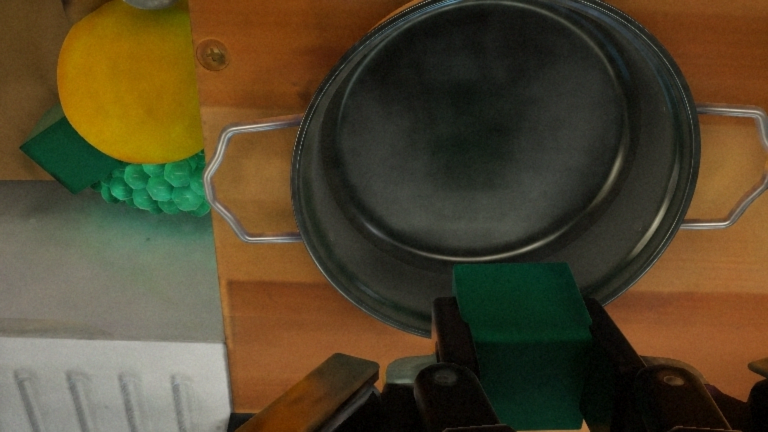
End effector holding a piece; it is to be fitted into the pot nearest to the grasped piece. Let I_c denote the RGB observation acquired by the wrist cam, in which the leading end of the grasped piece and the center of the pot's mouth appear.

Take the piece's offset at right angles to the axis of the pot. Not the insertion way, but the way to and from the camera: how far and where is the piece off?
31.3 mm too far from the camera
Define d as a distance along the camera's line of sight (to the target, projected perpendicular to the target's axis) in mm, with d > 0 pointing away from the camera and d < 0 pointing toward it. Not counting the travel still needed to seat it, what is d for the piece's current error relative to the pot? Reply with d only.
31.3
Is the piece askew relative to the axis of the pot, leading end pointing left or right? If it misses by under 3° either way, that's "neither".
neither
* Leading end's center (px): (505, 306)
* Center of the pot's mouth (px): (493, 192)
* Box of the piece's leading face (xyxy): [449, 260, 568, 348]
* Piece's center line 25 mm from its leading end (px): (523, 376)
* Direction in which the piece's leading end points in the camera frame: [-0.01, -0.53, 0.85]
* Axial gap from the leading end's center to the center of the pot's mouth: 6.0 mm
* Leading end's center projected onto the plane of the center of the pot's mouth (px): (502, 292)
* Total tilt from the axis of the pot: 0°
